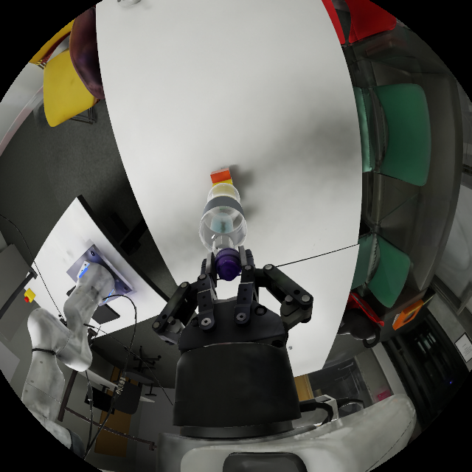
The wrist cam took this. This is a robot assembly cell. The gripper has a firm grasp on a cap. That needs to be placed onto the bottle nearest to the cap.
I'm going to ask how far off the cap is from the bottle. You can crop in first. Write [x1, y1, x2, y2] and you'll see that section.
[170, 230, 270, 330]
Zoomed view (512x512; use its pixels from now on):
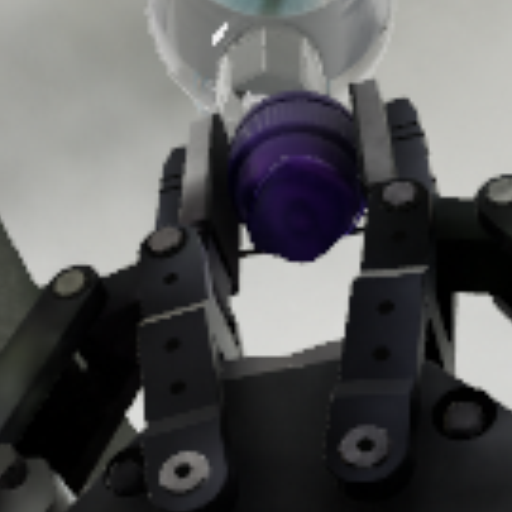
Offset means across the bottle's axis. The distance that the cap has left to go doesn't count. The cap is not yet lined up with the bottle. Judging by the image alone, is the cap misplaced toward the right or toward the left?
Toward the right
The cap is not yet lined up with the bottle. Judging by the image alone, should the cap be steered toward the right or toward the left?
Toward the left
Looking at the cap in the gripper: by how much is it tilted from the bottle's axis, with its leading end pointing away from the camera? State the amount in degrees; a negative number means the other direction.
10
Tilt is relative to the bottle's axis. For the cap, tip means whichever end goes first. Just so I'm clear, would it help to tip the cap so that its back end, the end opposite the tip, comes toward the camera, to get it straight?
No
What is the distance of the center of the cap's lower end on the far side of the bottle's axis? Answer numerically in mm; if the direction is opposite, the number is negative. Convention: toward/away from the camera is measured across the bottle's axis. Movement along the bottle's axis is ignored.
1.7
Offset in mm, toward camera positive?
-1.7 mm
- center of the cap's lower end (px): (300, 154)
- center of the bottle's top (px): (270, 116)
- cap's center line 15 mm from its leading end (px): (299, 185)
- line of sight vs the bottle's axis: 34 deg
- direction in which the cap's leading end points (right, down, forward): [-0.01, -0.32, 0.95]
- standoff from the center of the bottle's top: 13.1 mm
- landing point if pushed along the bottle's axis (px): (299, 122)
